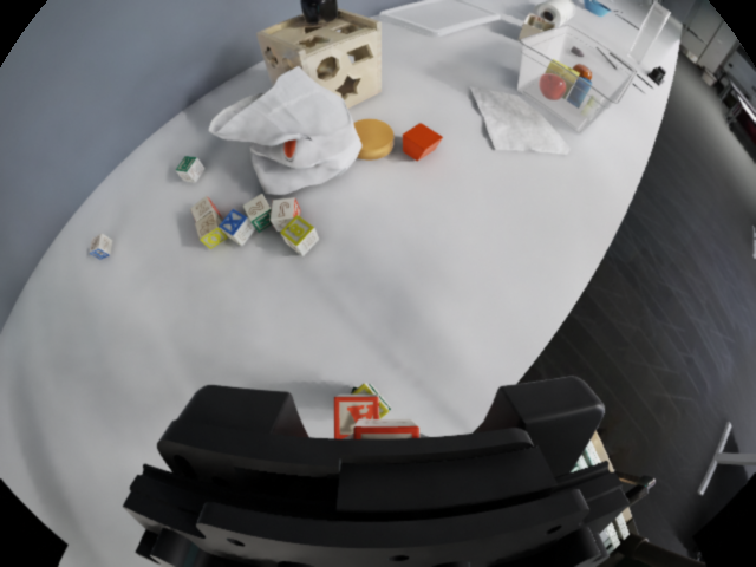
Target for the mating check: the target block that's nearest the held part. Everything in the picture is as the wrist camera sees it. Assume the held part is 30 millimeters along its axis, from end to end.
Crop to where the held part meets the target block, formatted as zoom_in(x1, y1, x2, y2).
zoom_in(300, 350, 480, 530)
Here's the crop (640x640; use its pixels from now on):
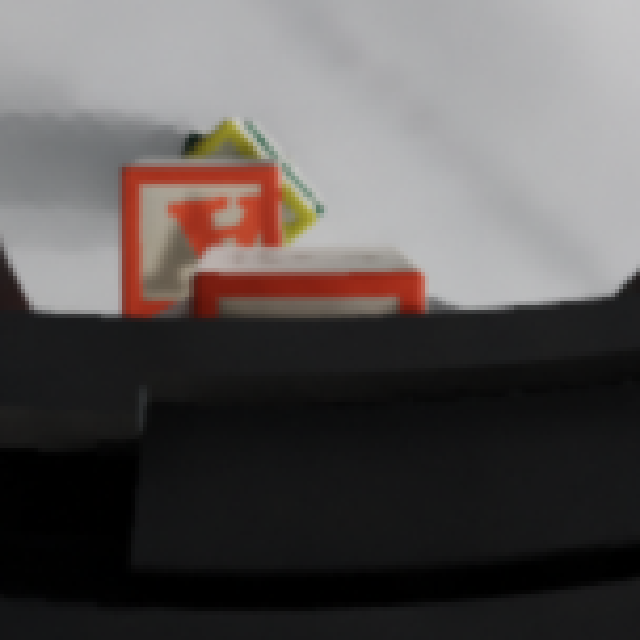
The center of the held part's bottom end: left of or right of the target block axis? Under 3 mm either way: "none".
right
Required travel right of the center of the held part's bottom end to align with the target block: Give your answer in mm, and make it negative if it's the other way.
-18
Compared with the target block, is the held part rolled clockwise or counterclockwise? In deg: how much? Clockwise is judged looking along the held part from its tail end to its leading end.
1 degree clockwise
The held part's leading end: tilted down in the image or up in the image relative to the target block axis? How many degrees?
Unclear from this view: somewhere between 8 degrees up and 34 degrees down. A closer look or another angle would help.
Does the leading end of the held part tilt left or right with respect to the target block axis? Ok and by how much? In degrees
Can't tell exactly from this view: somewhere between 10 degrees left and 32 degrees right. I'd look again from closer, or from another side.
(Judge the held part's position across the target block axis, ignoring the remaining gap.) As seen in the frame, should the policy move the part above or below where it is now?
Above
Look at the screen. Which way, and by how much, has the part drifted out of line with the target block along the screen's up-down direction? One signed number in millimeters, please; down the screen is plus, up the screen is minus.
+11 mm
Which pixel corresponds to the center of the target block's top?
(201, 243)
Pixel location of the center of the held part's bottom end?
(303, 337)
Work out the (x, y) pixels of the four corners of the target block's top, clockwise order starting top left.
(119, 163), (283, 164), (285, 321), (120, 319)
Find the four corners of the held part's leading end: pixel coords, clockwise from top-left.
(205, 244), (400, 243), (399, 424), (205, 425)
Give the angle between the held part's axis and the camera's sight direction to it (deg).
12
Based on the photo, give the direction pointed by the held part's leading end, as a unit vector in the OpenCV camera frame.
[0.00, 0.32, 0.95]
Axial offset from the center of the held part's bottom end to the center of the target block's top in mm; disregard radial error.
Unclear from nearly end-on: about 27 to 48 mm. A look from the side would help.
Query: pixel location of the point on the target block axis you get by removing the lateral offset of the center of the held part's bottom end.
(184, 270)
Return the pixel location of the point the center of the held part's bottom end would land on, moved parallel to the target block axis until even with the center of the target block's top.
(300, 300)
